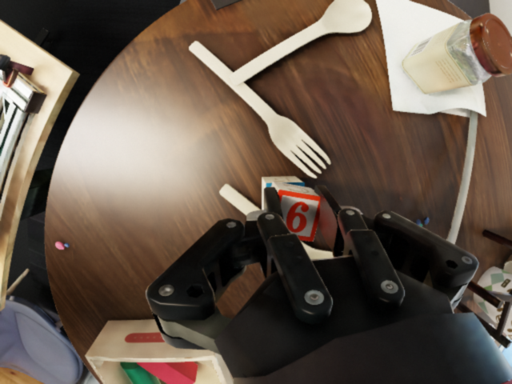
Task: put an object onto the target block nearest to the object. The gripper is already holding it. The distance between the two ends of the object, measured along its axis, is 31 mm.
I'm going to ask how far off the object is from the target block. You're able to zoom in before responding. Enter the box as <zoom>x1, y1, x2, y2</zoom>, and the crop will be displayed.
<zoom>240, 160, 340, 260</zoom>
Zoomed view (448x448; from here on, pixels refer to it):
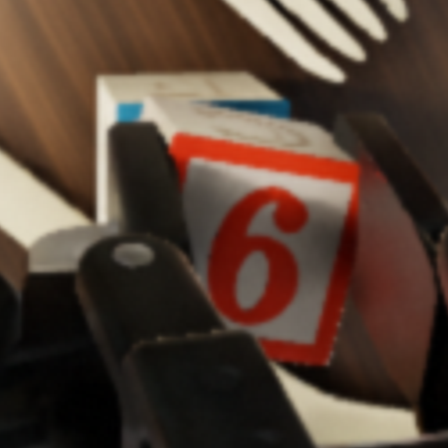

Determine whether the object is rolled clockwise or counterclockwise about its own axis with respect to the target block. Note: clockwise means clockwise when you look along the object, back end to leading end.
clockwise

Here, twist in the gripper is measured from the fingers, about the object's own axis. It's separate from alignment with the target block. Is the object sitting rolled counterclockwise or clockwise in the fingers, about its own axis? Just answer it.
clockwise

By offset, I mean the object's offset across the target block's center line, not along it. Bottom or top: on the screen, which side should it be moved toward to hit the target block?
top

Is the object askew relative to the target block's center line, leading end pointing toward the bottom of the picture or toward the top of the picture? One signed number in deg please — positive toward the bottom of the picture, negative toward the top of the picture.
-1

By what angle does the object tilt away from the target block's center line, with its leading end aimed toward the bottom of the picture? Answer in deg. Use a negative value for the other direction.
-1
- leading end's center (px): [214, 199]
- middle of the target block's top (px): [201, 187]
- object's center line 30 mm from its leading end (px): [250, 254]
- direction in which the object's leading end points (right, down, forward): [-0.05, -0.20, 0.98]
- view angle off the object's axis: 17 deg
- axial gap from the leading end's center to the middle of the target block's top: 0.5 cm
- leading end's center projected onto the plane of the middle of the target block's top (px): [210, 192]
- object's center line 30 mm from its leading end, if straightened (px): [251, 250]
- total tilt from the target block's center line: 1 deg
